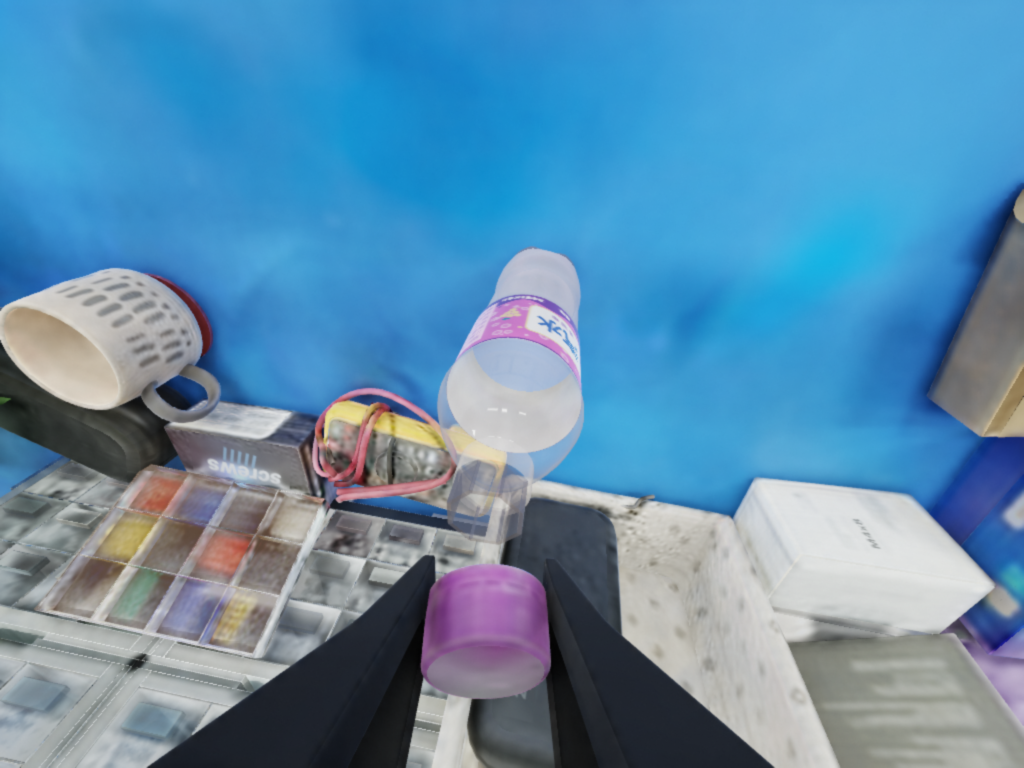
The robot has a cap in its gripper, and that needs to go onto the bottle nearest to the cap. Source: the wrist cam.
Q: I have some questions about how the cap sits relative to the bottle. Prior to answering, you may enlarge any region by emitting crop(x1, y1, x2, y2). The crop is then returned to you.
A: crop(350, 420, 680, 750)
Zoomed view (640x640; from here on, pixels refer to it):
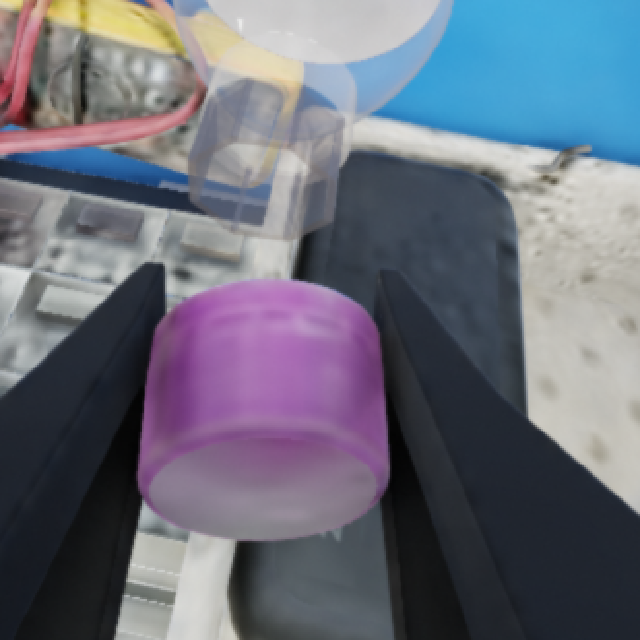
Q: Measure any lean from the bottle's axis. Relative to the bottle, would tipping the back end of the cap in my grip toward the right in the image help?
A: No
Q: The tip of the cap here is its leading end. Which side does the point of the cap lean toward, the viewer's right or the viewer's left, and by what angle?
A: The viewer's left, 10°
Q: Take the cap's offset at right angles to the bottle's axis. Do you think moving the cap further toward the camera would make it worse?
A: No
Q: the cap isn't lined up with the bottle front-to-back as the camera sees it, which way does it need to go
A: forward, toward the camera
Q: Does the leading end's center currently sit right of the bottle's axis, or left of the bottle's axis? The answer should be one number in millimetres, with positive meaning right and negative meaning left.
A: 5.4
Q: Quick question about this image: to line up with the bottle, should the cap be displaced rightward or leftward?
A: It should be displaced leftward.
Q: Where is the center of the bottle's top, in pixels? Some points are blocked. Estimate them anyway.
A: (260, 191)
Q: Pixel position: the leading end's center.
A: (266, 344)
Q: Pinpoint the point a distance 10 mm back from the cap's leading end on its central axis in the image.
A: (265, 426)
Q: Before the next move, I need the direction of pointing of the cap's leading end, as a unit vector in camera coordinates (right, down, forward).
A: [-0.03, -0.54, 0.84]
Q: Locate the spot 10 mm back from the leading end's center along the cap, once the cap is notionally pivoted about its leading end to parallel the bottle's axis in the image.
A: (251, 425)
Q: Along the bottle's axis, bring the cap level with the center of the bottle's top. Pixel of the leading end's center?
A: (292, 208)
